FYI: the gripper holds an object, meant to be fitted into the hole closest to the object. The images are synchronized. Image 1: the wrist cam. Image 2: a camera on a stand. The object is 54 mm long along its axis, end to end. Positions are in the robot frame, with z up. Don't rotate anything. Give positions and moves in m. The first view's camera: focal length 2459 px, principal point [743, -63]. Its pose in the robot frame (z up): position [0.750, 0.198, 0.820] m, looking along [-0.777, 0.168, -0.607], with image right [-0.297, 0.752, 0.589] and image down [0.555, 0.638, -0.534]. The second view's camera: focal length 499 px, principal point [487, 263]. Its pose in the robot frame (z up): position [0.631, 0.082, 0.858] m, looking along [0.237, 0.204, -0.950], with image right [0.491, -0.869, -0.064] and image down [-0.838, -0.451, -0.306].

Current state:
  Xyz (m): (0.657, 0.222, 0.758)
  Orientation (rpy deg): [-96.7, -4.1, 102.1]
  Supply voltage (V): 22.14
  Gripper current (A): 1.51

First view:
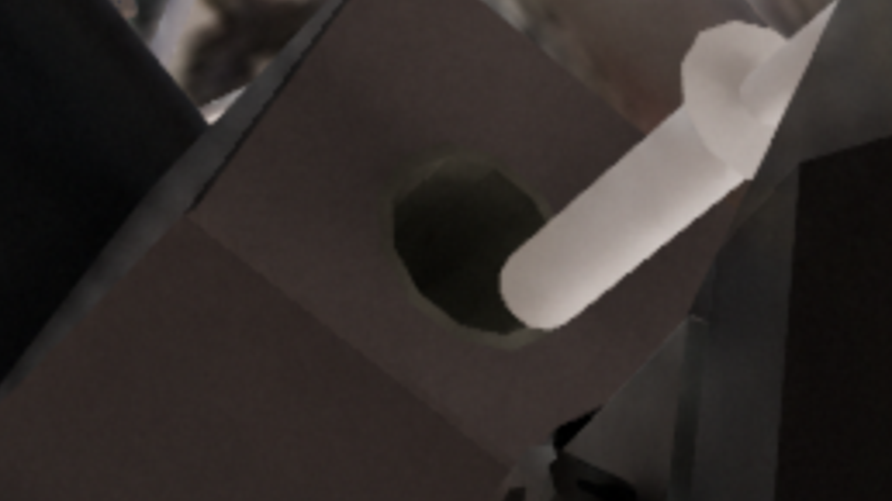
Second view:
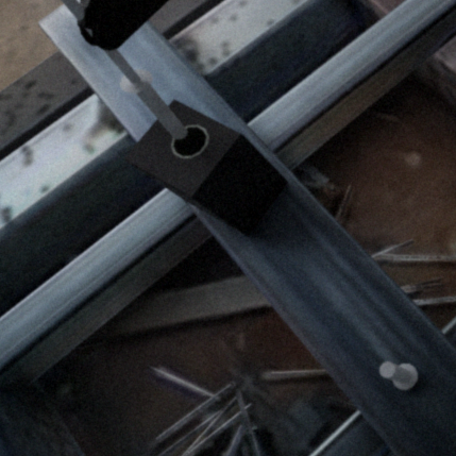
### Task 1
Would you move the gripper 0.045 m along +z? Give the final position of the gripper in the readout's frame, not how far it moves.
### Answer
(0.657, 0.222, 0.803)

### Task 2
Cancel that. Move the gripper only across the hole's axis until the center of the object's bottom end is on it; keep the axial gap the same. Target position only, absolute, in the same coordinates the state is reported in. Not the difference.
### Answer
(0.656, 0.218, 0.758)

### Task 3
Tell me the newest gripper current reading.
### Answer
1.51 A
